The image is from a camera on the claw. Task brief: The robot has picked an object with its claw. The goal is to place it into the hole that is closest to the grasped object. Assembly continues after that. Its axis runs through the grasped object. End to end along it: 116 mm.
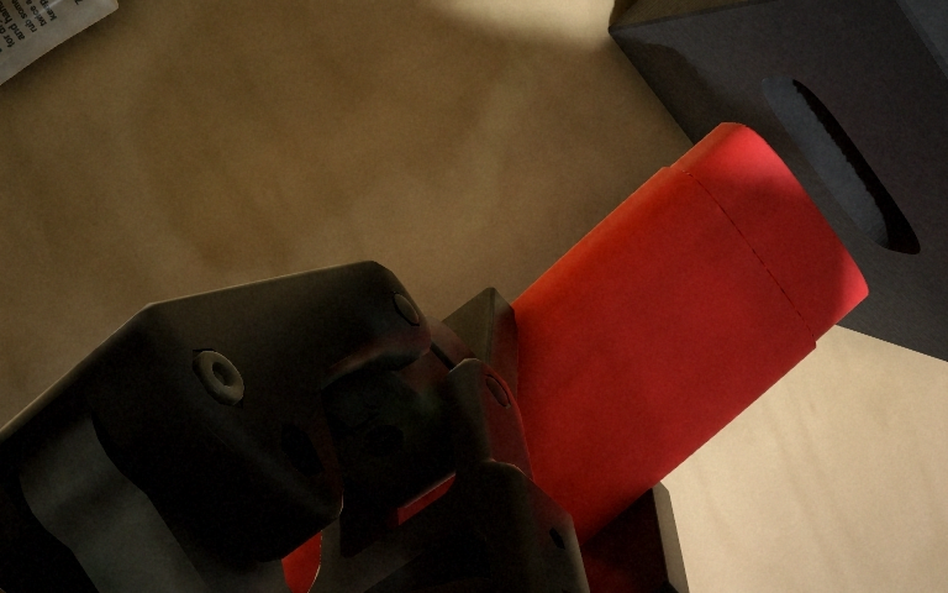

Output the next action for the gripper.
Tilt the object's tail end 2.0° down in the image, pivoting on its leading end. Shift the object 6.4 mm farther from the camera. Then guide it straight in.
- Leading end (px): (796, 208)
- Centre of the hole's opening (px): (840, 167)
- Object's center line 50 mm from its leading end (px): (585, 392)
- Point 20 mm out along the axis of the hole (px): (763, 240)
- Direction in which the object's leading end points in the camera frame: [0.76, -0.65, 0.05]
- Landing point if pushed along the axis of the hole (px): (850, 157)
